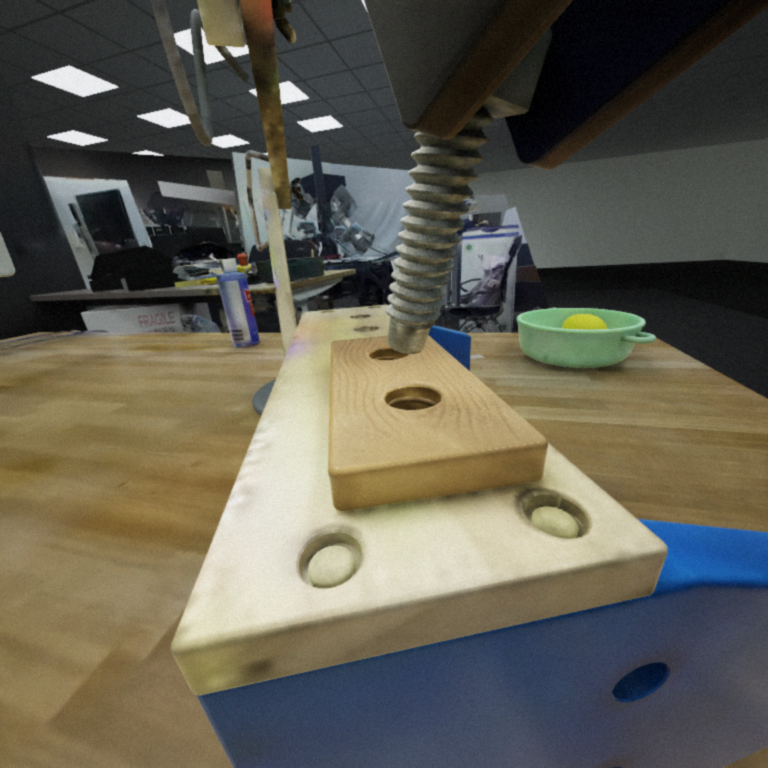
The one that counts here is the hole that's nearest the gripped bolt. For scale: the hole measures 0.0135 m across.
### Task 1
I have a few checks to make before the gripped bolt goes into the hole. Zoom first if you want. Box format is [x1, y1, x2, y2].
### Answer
[200, 90, 610, 500]
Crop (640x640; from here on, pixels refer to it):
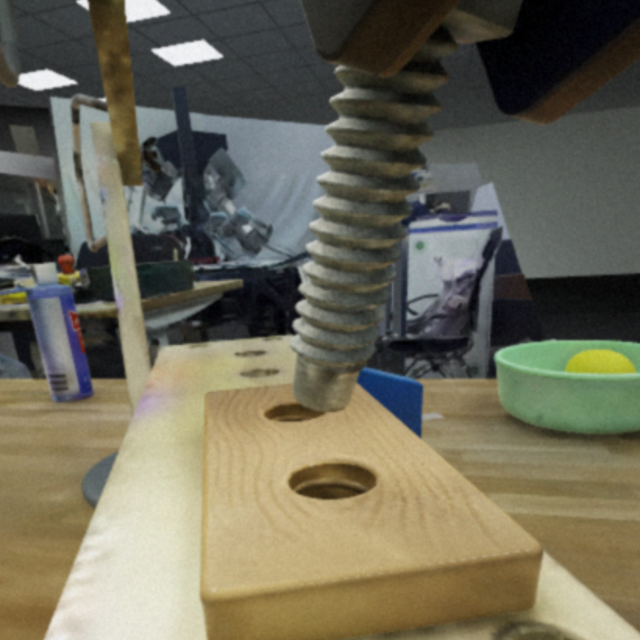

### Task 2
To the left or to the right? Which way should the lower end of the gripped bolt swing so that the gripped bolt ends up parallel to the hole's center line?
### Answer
right

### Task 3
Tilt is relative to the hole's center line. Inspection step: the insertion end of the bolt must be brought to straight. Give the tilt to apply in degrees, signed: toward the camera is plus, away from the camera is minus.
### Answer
13°

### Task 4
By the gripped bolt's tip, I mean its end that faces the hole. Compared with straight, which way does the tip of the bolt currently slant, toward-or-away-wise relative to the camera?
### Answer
Away from the camera

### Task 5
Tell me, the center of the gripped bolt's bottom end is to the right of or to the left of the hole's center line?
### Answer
left

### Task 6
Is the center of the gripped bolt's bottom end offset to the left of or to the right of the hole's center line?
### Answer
left

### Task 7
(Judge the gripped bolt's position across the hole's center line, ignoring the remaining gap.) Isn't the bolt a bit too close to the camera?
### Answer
Yes

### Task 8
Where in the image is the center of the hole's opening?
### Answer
(331, 478)

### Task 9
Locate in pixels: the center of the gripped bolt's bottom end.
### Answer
(320, 399)

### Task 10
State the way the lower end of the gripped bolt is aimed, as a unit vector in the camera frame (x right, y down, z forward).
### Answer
[-0.15, 0.80, 0.58]

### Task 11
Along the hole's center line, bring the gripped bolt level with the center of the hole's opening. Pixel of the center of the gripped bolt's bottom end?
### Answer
(323, 482)
